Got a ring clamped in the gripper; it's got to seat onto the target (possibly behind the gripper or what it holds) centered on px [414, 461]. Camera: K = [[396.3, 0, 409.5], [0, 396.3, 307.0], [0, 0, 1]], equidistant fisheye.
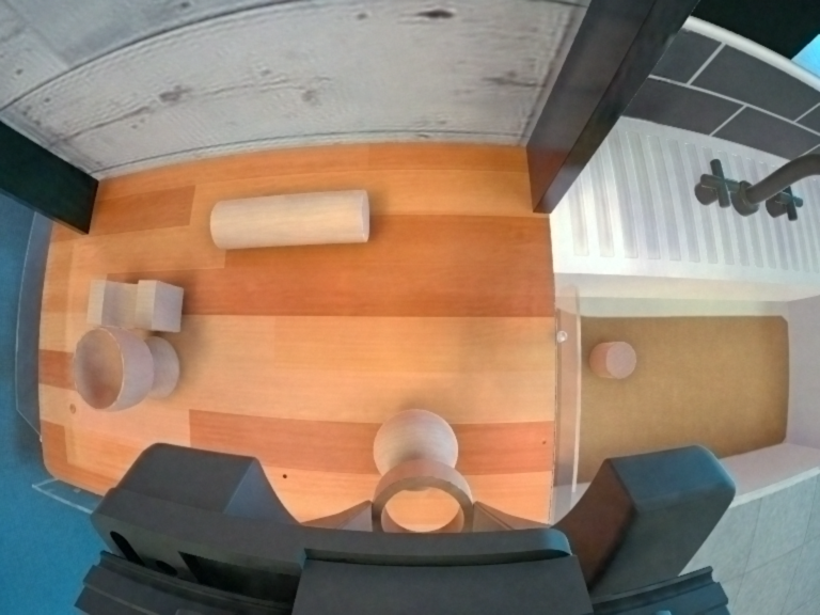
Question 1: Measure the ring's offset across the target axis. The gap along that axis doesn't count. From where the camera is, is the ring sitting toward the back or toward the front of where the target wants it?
back
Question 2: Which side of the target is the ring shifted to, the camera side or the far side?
The far side, 16.0 mm.
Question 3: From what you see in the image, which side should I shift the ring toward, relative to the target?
The left
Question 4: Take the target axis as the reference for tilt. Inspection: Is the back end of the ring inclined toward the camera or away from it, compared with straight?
The back end is inclined 10° away from the camera.
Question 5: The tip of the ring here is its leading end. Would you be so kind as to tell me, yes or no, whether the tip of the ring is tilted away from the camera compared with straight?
No
